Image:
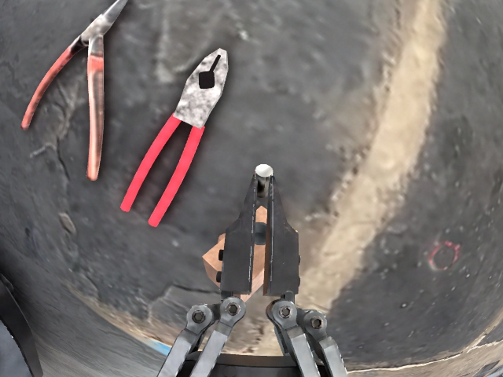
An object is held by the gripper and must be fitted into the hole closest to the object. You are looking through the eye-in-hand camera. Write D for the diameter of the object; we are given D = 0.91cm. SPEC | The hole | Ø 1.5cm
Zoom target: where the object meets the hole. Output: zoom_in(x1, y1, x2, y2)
zoom_in(190, 130, 330, 270)
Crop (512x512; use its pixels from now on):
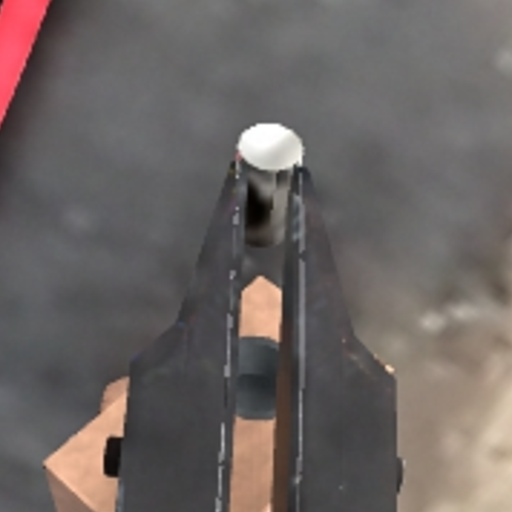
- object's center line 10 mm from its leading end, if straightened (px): [265, 179]

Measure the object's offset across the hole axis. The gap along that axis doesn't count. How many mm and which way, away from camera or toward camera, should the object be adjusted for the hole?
7 mm toward the camera.

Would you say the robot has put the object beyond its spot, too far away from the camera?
Yes
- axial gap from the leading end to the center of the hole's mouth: 33 mm
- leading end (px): [260, 224]
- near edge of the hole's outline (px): [252, 412]
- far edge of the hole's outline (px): [260, 343]
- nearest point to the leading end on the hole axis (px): [272, 260]
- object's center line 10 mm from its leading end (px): [266, 182]
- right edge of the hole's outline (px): [297, 382]

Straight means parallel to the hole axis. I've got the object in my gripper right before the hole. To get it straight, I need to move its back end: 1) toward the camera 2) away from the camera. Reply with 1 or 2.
2
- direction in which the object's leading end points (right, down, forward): [-0.05, 0.63, 0.78]
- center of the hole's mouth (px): [256, 377]
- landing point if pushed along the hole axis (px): [247, 344]
